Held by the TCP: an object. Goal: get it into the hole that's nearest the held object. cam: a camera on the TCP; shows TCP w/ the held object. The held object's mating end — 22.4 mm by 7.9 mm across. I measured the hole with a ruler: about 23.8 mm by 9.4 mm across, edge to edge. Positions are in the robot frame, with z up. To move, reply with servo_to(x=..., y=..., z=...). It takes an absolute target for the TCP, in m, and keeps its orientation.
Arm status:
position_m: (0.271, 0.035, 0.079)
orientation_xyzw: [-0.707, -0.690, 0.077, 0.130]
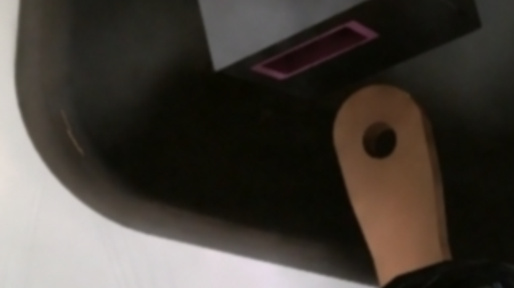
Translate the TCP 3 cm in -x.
servo_to(x=0.241, y=0.035, z=0.079)
